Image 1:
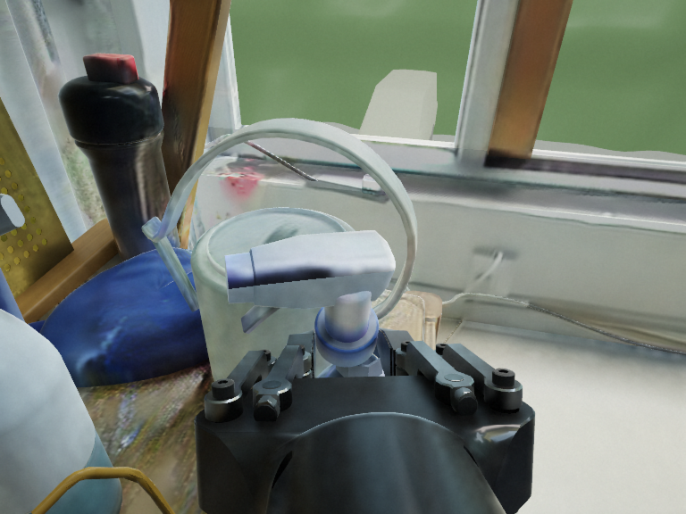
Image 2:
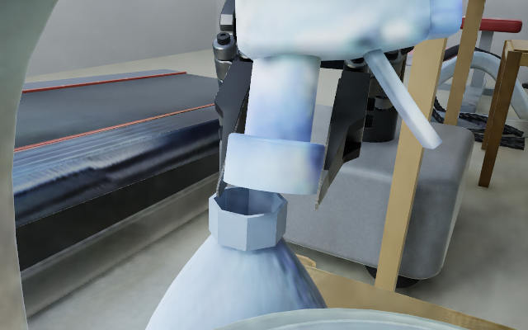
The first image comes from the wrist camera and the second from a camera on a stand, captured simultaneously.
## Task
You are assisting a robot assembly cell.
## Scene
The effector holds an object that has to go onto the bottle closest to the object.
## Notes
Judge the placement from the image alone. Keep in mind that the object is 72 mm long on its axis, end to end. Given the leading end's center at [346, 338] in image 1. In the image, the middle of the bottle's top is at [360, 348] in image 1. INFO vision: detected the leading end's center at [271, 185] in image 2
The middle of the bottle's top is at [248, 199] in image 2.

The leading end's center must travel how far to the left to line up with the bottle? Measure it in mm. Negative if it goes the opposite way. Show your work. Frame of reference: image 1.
Leading end at [346, 338], bottle at [360, 348]
Gap along the axis ≈ 6.7 mm
Pushed straight on, it lands at [345, 347]
Its miss has a component of 14.9 px to the left
Scale that way ≈ 1.87 px/mm
Offset = 14.9 / 1.87 = 8.0 mm
So: -8.0
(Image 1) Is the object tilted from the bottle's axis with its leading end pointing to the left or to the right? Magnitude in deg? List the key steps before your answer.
Leading end at [346, 338]
50 mm back along its center line: [349, 282]
If it were straight, that would be at [348, 259]
The difference has a component of 1.9 px to the right
At about 2.22 px/mm, that's 1.9 / 2.22 = 0.9 mm
Its top leans asin(0.9 / 50) = 1° that way, so its leading end points to the left
So: Left, 1°
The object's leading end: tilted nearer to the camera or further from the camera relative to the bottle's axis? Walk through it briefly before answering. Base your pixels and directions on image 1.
If it were straight, the object would be seen about 46° from end-on
It's seen about 29° from end-on
Its top leans 46 - 29 = 17° nearer to the camera, so its leading end points further from the camera
So: Further
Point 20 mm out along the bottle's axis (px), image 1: [362, 320]
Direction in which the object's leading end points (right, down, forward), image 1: [-0.02, 0.63, 0.77]
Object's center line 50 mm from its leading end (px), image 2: [290, 35]
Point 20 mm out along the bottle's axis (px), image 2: [250, 144]
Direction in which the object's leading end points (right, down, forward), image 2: [-0.12, 0.99, 0.07]
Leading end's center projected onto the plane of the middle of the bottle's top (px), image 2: [270, 203]
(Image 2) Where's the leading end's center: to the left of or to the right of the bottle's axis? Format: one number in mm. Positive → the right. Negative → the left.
+7.6
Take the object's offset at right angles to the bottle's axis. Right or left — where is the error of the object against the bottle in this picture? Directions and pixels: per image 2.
Right
